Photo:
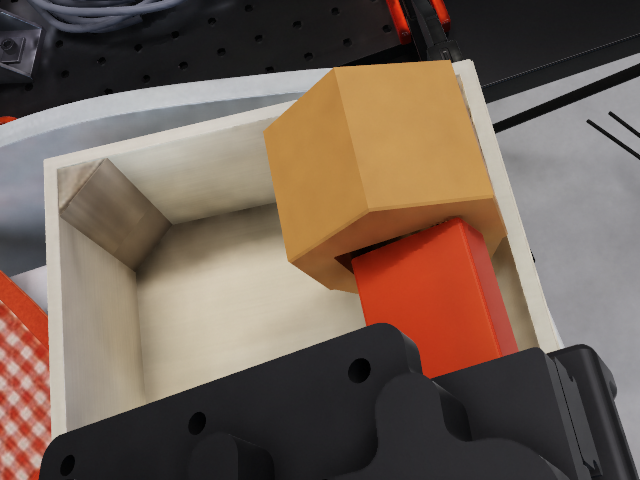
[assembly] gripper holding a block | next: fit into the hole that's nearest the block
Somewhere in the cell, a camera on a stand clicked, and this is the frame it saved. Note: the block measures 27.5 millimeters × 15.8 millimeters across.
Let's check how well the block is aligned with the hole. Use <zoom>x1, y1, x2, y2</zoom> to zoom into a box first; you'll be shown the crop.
<zoom>280, 130, 530, 380</zoom>
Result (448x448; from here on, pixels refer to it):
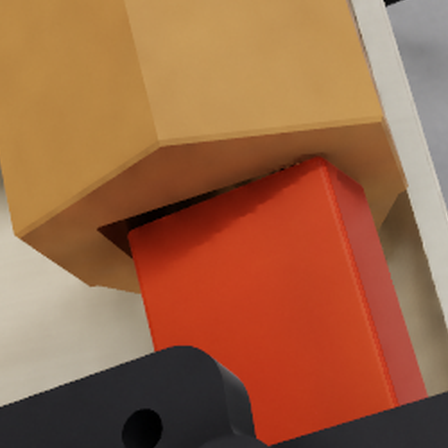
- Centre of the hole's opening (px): [219, 213]
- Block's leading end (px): [244, 206]
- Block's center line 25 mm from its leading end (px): [295, 393]
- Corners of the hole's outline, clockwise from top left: [94, 228], [315, 157], [338, 199], [136, 262]
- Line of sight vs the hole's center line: 70 deg
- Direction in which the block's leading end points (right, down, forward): [-0.20, -0.91, 0.36]

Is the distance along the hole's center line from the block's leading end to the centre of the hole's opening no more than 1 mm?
Yes
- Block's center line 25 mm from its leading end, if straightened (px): [294, 393]
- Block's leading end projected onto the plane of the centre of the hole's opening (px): [243, 202]

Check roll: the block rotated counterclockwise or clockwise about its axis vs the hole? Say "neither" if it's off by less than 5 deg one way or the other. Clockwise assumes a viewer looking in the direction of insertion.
Counterclockwise

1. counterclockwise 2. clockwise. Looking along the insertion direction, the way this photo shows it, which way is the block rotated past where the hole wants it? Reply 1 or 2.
1

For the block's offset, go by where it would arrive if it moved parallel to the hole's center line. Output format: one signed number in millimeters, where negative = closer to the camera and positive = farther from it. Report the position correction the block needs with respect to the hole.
2
